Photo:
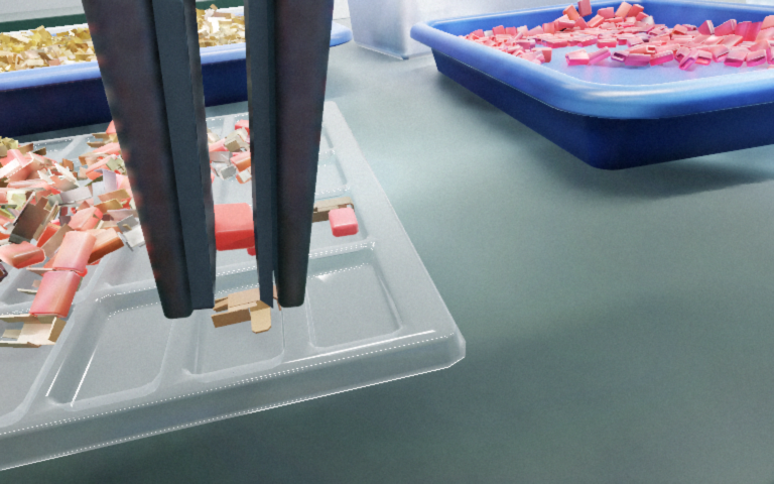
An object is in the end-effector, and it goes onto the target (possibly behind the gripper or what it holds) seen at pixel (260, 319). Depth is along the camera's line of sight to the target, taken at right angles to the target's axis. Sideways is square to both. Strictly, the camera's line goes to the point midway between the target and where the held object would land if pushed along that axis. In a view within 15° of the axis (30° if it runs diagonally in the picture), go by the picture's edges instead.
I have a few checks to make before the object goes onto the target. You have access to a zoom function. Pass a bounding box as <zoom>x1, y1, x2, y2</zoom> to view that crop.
<zoom>130, 170, 380, 420</zoom>
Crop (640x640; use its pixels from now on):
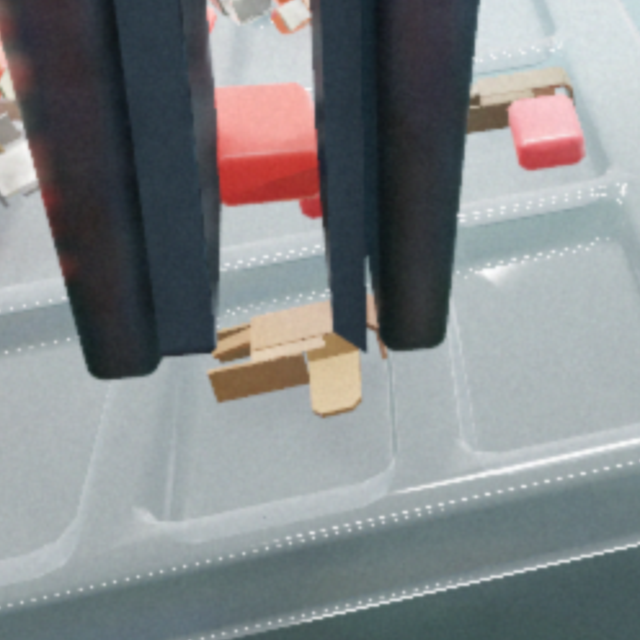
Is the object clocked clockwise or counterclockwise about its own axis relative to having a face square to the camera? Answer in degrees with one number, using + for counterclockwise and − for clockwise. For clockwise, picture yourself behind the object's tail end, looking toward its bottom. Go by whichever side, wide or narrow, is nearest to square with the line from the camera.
3.0
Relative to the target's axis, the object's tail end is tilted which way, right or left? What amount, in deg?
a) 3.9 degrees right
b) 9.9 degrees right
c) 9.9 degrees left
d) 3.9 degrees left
b
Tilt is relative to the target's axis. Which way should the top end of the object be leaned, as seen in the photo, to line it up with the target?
Left
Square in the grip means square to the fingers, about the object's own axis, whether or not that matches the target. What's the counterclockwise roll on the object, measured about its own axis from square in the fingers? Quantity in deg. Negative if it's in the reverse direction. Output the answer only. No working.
4.1
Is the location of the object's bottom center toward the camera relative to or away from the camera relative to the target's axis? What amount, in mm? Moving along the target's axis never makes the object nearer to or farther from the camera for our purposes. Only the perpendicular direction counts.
Toward, 5.8 mm
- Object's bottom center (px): [265, 170]
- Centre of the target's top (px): [334, 382]
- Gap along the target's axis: 25.1 mm
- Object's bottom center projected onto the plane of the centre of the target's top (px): [337, 424]
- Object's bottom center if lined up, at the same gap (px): [265, 135]
